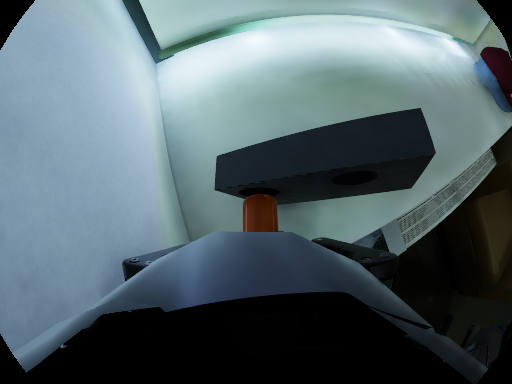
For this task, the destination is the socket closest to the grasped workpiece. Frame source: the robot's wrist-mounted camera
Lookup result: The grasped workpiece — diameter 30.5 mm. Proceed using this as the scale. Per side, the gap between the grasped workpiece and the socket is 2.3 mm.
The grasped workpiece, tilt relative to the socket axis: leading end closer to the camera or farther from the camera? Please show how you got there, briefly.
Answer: If it were straight, the grasped workpiece would be seen about 79° from end-on
It's seen about 67° from end-on
Its tail end leans 79 - 67 = 12° closer to the camera, so its leading end points farther from the camera
So: farther

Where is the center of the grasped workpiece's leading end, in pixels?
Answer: (259, 199)

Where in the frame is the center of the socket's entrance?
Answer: (259, 192)

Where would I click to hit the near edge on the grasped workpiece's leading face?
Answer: (259, 192)

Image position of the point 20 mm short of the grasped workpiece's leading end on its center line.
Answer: (260, 220)

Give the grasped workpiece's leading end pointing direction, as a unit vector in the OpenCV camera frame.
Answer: [-0.01, -0.91, 0.42]

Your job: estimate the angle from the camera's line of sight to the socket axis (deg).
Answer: 77°

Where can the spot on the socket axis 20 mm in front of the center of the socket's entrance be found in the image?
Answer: (259, 216)

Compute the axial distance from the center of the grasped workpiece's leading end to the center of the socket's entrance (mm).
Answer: 3.3 mm

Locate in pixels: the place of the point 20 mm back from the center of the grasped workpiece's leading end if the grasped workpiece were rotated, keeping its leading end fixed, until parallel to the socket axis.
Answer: (259, 221)

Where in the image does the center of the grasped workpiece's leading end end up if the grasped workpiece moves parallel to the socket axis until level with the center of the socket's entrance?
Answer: (259, 195)
